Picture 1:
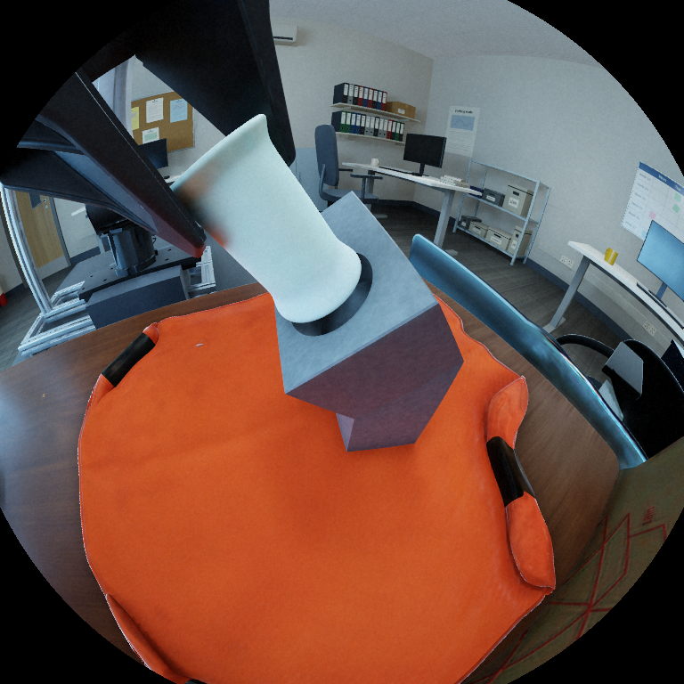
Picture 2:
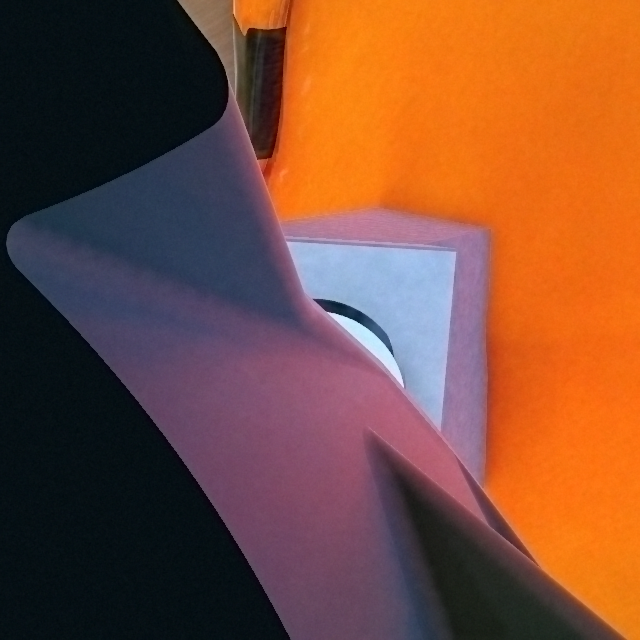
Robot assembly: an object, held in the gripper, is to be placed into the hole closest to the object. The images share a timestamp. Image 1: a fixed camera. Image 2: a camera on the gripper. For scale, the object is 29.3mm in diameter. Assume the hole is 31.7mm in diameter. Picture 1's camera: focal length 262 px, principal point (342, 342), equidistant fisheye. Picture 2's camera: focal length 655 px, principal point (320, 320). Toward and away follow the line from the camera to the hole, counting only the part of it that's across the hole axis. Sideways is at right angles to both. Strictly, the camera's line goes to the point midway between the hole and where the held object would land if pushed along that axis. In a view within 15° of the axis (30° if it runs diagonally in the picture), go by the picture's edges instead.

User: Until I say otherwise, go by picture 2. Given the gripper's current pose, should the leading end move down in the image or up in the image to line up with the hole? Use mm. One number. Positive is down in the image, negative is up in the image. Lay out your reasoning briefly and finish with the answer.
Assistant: Leading end at (315, 398), hole at (313, 390)
Gap along the axis ≈ 4.5 mm
Pushed straight in, it lands at (315, 392)
Its miss has a component of 1.5 px down in the image
Scale that way ≈ 5.69 px/mm
Offset = 1.5 / 5.69 = 0.3 mm
So: -0.3

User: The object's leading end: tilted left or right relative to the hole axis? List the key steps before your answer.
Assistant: Leading end at (315, 398)
10 mm back along its center line: (306, 414)
If it were straight, that would be at (314, 415)
The difference has a component of 7.7 px left
At about 6.67 px/mm, that's 7.7 / 6.67 = 1.2 mm
Its back end leans asin(1.2 / 10) = 7° that way, so its leading end points right
So: Right

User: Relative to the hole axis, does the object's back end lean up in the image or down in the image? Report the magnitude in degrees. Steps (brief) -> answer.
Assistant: Leading end at (315, 398)
10 mm back along its center line: (306, 414)
If it were straight, that would be at (314, 415)
The difference has a component of 0.6 px up in the image
At about 6.48 px/mm, that's 0.6 / 6.48 = 0.1 mm
Its back end leans asin(0.1 / 10) = 1° that way, so its leading end points down in the image
So: Up, 1 degree
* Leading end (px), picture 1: (317, 283)
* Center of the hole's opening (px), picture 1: (327, 290)
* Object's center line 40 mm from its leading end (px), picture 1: (231, 180)
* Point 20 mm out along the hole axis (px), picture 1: (285, 251)
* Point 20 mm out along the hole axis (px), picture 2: (310, 424)
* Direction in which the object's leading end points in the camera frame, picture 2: [0.12, -0.12, 0.98]
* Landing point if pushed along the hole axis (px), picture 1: (326, 290)
